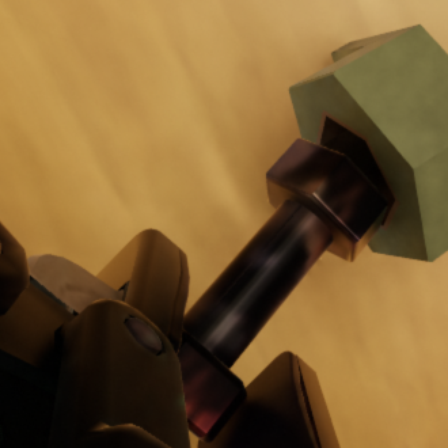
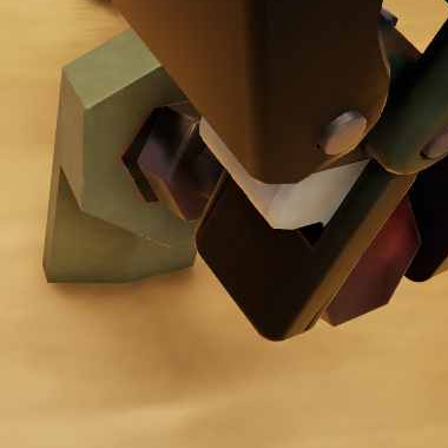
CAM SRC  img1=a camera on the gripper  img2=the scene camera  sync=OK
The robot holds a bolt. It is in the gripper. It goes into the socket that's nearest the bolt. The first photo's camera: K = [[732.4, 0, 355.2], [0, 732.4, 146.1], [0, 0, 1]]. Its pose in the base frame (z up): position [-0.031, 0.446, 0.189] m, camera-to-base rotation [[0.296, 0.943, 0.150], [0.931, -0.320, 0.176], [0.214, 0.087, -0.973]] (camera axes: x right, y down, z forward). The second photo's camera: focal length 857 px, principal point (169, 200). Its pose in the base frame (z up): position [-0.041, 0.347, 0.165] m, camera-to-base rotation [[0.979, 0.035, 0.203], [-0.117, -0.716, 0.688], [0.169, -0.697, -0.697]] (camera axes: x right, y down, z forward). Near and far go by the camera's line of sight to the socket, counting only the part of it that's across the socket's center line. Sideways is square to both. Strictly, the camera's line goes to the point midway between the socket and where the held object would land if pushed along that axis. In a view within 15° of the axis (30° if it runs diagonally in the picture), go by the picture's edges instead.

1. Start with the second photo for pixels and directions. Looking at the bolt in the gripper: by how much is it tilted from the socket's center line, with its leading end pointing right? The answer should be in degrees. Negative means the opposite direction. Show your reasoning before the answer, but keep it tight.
Leading end at (184, 147)
30 mm back along its center line: (290, 212)
If it were straight, that would be at (244, 231)
The difference has a component of 49.2 px right
At about 6.21 px/mm, that's 49.2 / 6.21 = 7.9 mm
Its rear end leans asin(7.9 / 30) = 15° that way, so its leading end points left
Answer: -15
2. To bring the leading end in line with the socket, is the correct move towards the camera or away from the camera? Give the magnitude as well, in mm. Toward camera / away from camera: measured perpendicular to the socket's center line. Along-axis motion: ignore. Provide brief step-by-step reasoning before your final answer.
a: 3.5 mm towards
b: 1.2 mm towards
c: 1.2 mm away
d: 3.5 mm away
The second photo: leading end at (184, 147), socket at (179, 154)
The first photo: leading end at (344, 178), socket at (355, 171)
Let g be the gap along the axis, d the offset away from the second photo's camera, and s the offset to the right in the second photo
s ≈ 1.5 mm
In the second photo it looks -0.6 mm out along the axis: 0.56 g + 0.83 d - 0.01 s = -0.6
In the first photo it looks 2.3 mm out along the axis: 0.92 g + 0.36 d - 0.15 s = 2.3
Solving: g = 4.1 mm, d = -3.5 mm
Answer: d
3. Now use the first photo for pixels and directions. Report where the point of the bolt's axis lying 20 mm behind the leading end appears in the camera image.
(273, 262)
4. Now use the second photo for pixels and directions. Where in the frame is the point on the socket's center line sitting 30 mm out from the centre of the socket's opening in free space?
(237, 236)
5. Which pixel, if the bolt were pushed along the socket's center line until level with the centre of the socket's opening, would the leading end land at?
(177, 137)
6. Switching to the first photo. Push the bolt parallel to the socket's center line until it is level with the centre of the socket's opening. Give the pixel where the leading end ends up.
(361, 167)
